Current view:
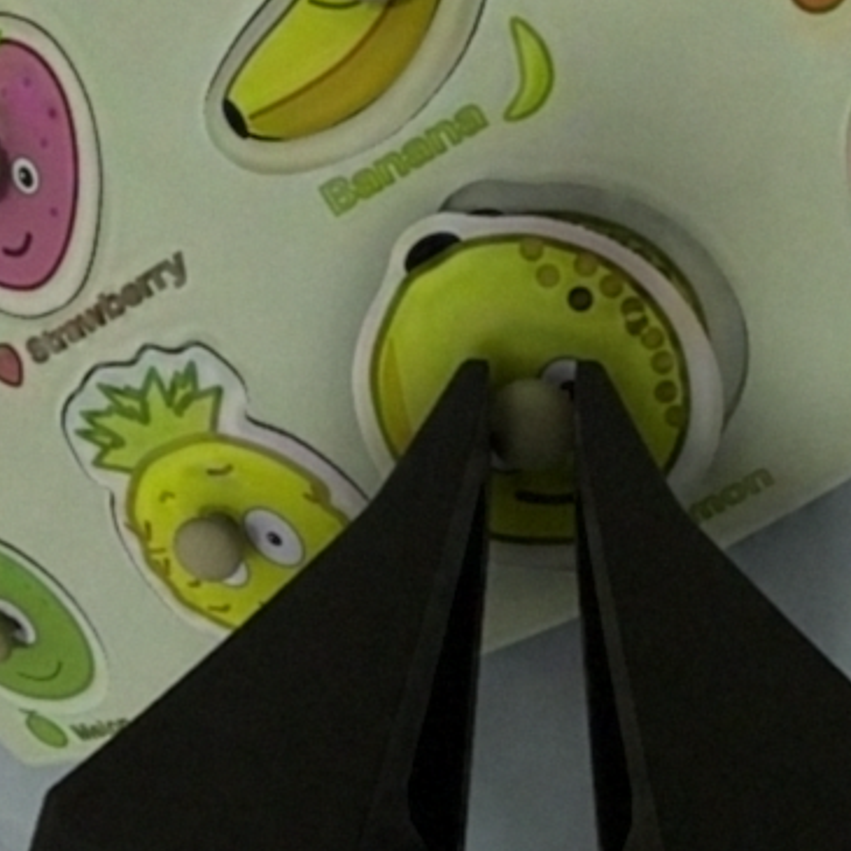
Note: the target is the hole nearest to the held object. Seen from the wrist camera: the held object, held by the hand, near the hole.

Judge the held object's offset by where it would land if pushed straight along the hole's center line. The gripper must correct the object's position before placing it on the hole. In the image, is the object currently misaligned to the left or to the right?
To the left

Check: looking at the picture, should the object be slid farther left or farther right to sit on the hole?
Farther right

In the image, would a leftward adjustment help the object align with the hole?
No

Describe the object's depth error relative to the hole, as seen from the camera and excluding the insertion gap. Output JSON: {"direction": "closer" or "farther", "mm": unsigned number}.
{"direction": "farther", "mm": 4}

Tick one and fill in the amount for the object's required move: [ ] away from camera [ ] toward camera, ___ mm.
Toward camera, 4 mm

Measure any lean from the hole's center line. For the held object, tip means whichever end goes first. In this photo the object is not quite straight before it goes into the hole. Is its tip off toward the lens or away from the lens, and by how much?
Away from the lens, 10°

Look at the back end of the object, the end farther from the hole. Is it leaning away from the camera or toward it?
Toward it

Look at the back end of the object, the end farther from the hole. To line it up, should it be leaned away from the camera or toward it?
Away
